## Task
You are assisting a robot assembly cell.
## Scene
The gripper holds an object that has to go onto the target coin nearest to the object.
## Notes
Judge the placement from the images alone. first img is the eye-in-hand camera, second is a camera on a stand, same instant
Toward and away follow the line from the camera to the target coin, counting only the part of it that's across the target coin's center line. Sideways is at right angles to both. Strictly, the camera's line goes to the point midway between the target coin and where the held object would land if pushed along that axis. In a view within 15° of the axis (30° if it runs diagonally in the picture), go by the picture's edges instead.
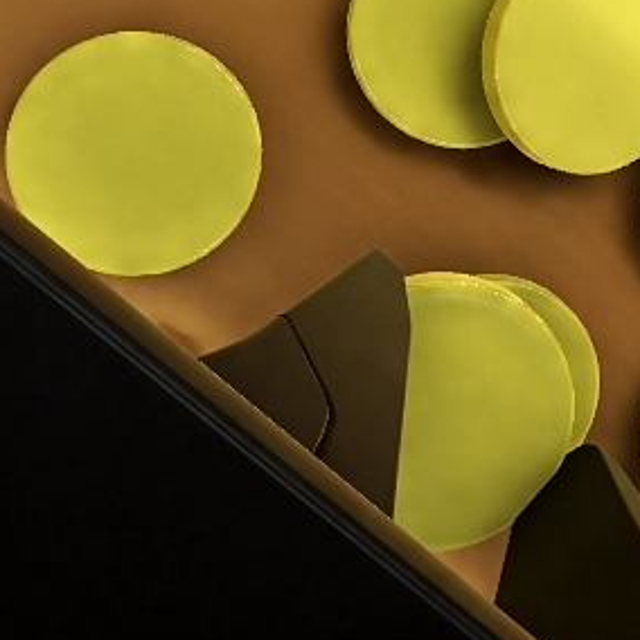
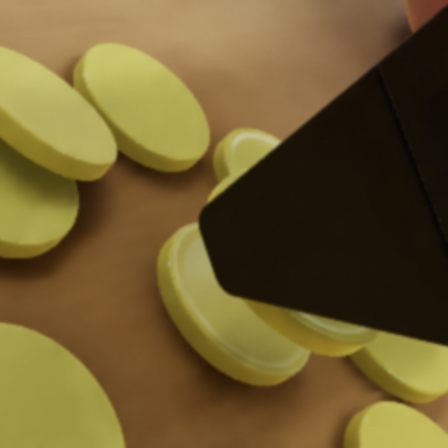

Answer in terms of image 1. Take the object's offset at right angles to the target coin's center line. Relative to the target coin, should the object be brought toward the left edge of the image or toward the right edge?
It should be brought toward the right edge.
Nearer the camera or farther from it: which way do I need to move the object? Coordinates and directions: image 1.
Farther from it.
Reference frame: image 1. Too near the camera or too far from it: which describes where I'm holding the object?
Too near the camera.
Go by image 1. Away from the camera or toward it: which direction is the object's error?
Toward the camera.
